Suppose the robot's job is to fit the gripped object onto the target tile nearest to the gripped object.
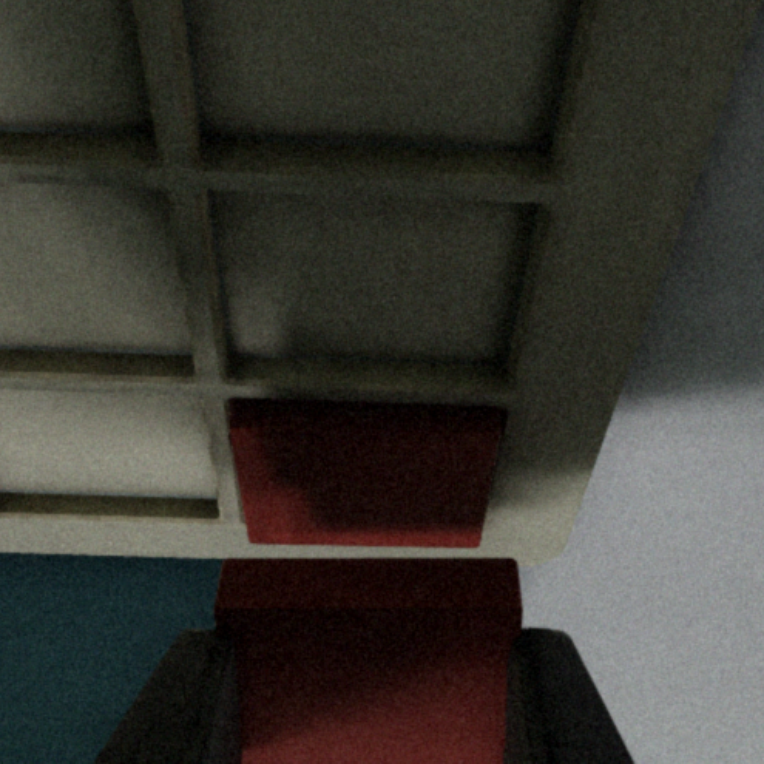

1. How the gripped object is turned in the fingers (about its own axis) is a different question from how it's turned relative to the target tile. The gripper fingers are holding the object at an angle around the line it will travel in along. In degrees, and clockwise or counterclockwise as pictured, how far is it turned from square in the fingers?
2 degrees, counterclockwise

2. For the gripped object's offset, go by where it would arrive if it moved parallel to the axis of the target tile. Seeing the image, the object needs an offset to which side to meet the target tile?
The left

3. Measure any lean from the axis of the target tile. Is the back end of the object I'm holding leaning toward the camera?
Yes.

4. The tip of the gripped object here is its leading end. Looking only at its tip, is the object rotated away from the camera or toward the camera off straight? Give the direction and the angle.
Away from the camera, 19°

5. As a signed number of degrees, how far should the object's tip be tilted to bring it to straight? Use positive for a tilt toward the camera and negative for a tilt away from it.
+19°

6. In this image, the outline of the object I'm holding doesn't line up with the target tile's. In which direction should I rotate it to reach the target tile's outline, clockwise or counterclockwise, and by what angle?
Clockwise, 2°.
